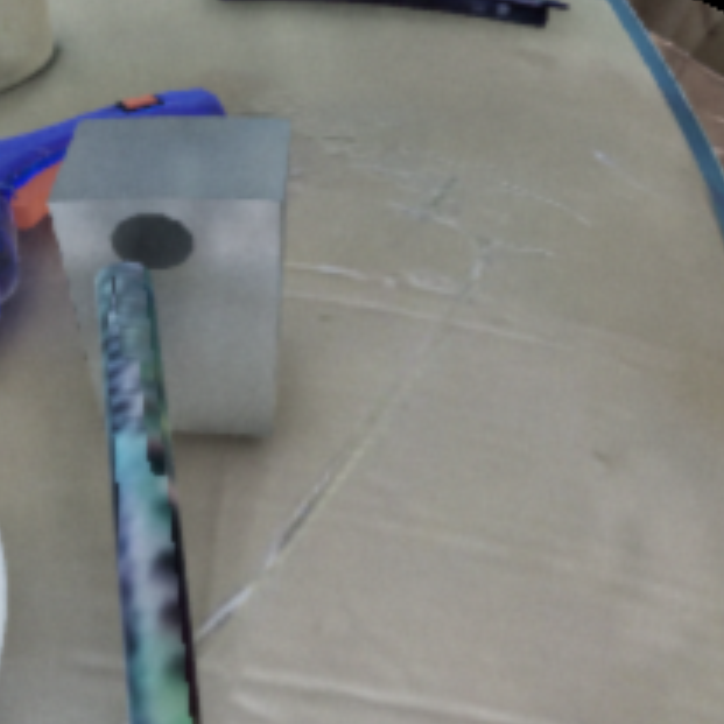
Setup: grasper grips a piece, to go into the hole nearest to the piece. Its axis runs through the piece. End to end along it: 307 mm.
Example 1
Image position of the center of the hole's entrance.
(152, 242)
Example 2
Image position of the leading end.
(123, 279)
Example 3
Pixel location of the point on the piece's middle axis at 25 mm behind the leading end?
(132, 371)
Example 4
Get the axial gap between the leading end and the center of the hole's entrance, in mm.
10
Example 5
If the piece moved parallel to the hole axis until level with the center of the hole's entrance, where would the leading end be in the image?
(130, 252)
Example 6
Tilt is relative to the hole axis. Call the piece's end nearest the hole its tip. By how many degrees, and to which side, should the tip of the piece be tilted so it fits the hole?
12° to the right
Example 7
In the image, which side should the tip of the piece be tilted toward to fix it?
Right
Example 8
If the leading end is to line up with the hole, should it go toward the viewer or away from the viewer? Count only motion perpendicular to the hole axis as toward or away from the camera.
toward
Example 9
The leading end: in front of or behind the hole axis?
behind
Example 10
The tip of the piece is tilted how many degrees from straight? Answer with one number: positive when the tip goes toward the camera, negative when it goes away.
+3°
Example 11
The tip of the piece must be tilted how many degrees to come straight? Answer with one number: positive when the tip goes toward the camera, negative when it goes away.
-3°
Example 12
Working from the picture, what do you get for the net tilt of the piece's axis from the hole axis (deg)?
12
